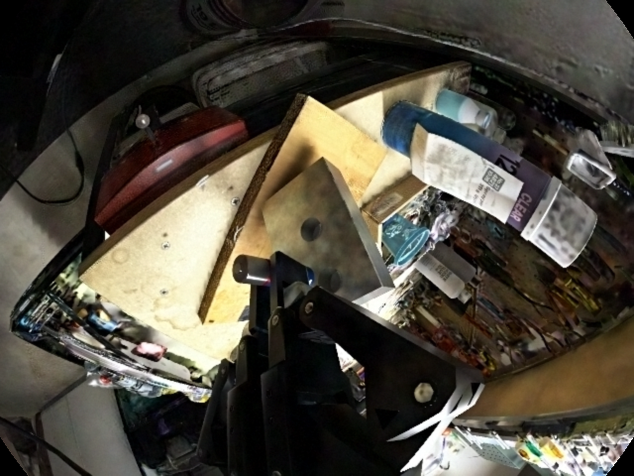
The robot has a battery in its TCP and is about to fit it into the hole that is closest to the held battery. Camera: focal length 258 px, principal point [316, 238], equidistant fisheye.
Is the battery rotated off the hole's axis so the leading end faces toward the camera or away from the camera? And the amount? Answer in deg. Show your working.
Leading end at [306, 277]
50 mm back along its center line: [237, 268]
If it were straight, that would be at [242, 269]
The difference has a component of 4.5 px away from the camera
At about 1.31 px/mm, that's 4.5 / 1.31 = 3.4 mm
Its rear end leans asin(3.4 / 50) = 4° that way, so its leading end points toward the camera
Answer: toward, 4 deg

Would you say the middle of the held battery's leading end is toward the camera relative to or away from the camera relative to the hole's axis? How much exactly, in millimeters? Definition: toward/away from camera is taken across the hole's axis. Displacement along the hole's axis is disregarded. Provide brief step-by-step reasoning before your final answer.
Leading end at [306, 277], hole at [329, 280]
Gap along the axis ≈ 19.0 mm
Pushed straight in, it lands at [323, 280]
Its miss has a component of 6.4 px away from the camera
Scale that way ≈ 1.28 px/mm
Offset = 6.4 / 1.28 = 5.0 mm
Answer: away, 5.0 mm
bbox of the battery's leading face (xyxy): [297, 266, 315, 289]
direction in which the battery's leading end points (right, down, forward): [0.61, 0.20, 0.76]
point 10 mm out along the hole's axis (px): [321, 279]
